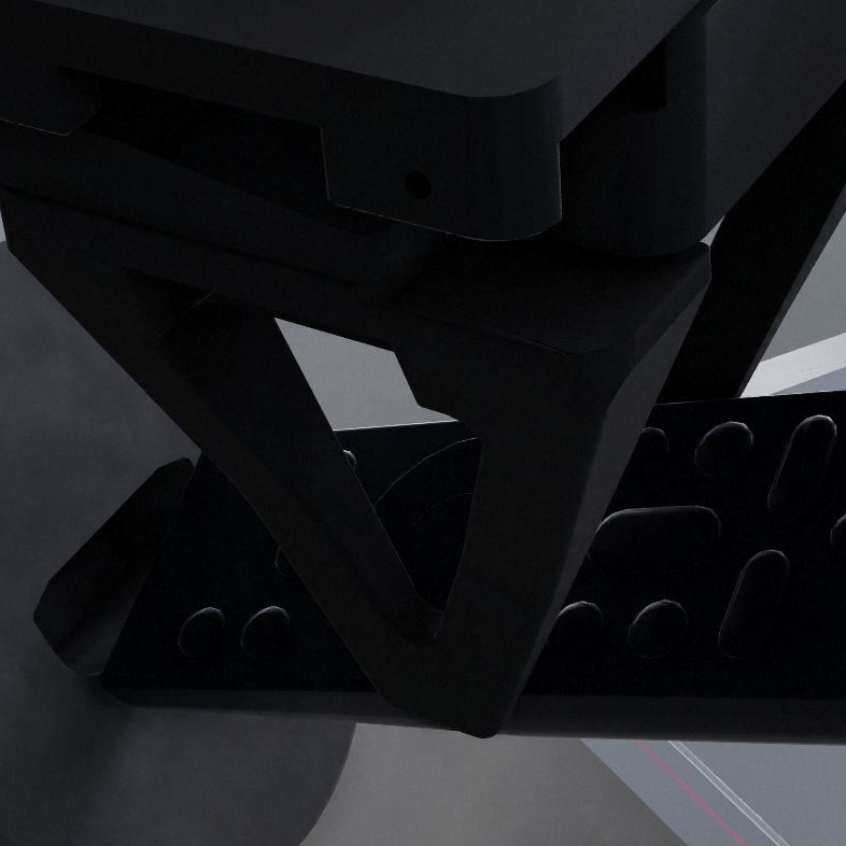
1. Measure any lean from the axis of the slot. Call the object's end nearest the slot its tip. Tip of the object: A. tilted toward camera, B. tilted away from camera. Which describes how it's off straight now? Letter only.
B

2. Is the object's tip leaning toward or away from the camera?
It's leaning away from the camera.

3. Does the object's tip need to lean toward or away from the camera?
It needs to lean toward the camera.

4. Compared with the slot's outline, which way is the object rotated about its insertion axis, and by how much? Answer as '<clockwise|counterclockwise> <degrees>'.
counterclockwise 23

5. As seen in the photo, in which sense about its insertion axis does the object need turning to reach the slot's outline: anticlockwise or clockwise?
clockwise

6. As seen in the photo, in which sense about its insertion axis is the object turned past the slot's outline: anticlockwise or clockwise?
anticlockwise

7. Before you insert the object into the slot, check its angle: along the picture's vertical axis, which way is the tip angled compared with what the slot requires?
Up

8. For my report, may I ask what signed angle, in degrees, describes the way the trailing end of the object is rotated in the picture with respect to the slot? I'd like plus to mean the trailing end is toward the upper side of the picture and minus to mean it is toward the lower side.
-11°

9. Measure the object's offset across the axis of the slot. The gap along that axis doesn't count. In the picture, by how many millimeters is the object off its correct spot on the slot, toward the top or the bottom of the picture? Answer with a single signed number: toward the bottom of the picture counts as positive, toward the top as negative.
+2.9 mm

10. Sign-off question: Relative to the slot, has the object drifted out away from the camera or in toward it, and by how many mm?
Out away from the camera, 1.2 mm

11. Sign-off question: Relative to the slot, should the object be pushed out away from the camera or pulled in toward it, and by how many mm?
In toward the camera, 1.2 mm

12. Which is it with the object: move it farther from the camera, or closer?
Move it closer to the camera, 1.2 mm.
